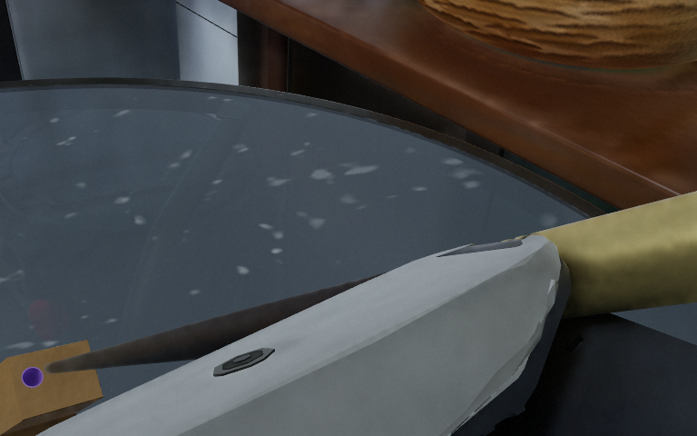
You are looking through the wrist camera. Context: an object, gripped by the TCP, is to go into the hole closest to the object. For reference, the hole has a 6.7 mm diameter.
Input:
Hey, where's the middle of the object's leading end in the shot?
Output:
(48, 368)
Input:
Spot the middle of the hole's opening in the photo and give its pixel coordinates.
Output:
(32, 377)
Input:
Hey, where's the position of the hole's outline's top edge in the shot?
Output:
(34, 368)
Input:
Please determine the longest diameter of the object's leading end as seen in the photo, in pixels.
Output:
12
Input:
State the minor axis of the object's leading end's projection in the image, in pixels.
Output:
11
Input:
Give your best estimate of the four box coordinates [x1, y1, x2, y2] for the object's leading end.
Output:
[42, 363, 54, 374]
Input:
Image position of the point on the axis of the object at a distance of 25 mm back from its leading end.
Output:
(68, 364)
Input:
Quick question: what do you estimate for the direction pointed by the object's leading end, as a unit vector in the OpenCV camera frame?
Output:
[-0.59, 0.22, 0.78]
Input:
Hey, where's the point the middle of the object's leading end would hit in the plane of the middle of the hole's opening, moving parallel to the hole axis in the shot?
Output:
(25, 385)
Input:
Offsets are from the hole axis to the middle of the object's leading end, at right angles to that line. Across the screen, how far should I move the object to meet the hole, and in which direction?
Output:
2 mm to the right
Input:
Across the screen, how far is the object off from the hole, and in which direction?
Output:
2 mm to the left
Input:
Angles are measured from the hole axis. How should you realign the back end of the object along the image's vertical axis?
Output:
Tilt it up
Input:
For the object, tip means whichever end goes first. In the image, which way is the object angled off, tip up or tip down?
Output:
Tip up
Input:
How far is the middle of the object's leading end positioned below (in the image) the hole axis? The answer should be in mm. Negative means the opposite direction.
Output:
4
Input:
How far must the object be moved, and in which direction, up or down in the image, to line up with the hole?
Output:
4 mm up
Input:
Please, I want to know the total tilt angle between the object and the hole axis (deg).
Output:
12.6
